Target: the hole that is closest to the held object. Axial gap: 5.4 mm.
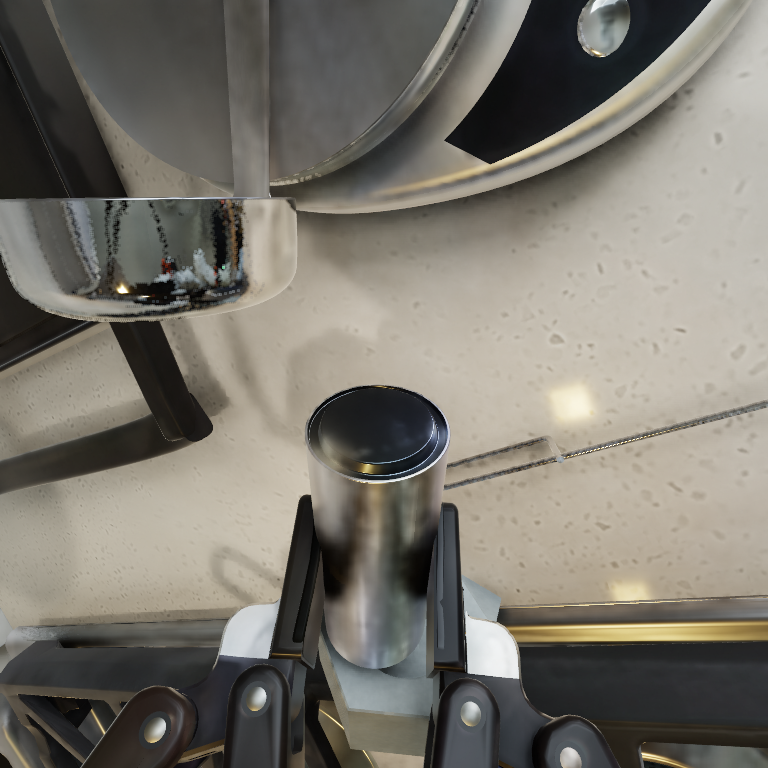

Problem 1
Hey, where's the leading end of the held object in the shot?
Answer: [375, 615]
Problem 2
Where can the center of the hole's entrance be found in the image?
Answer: [404, 624]
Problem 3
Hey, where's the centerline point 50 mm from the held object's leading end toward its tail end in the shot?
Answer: [376, 513]
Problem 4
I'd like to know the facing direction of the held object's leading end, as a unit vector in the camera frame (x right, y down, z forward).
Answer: [-0.02, 0.80, 0.60]
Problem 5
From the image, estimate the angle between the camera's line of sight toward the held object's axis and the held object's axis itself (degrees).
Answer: 27°
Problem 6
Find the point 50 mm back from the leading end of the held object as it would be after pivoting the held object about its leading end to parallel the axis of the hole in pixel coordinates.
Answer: [376, 511]
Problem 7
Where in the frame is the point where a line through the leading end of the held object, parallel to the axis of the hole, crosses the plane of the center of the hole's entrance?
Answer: [375, 624]
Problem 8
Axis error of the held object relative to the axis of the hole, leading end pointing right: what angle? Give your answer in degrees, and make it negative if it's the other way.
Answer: 0
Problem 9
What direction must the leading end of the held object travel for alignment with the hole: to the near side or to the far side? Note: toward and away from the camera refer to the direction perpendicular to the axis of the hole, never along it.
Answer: far side
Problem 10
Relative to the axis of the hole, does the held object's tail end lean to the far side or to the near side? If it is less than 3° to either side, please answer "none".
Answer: none
